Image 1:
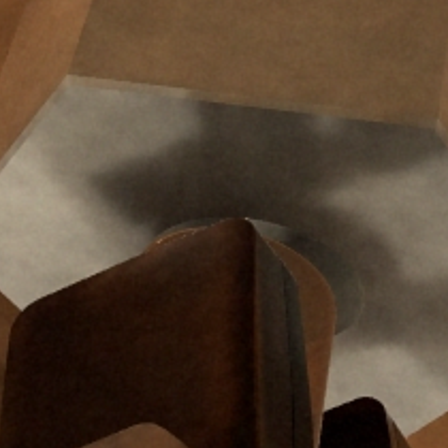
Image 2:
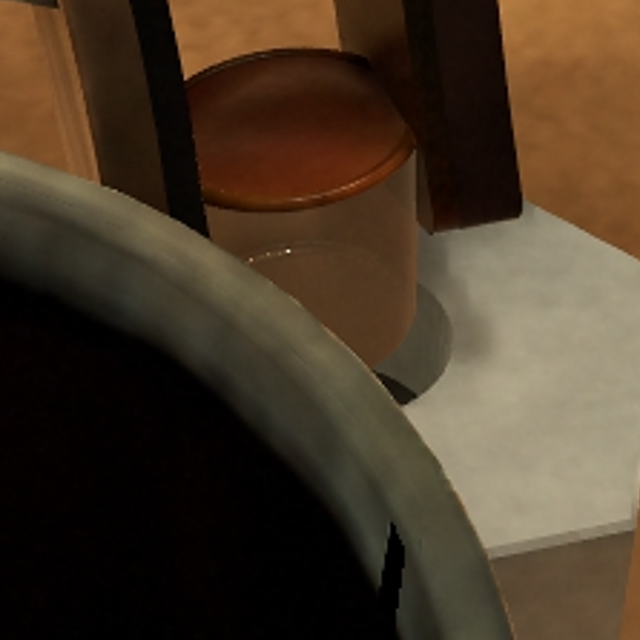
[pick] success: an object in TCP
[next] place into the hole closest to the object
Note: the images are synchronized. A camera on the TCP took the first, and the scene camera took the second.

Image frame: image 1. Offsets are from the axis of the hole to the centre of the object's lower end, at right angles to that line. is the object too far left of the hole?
yes
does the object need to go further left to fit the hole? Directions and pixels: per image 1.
no
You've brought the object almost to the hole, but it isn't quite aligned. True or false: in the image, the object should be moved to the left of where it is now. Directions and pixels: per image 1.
False
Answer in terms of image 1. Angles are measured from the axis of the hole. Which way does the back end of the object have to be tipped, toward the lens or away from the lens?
Away from the lens
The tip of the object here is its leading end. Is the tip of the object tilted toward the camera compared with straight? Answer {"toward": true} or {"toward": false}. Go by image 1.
{"toward": false}
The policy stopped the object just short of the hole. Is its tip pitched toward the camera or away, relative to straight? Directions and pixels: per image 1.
Its tip is pitched away from the camera.
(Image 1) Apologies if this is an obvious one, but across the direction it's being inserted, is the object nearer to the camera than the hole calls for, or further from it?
nearer
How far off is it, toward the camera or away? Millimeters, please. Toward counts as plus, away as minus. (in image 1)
+1.7 mm
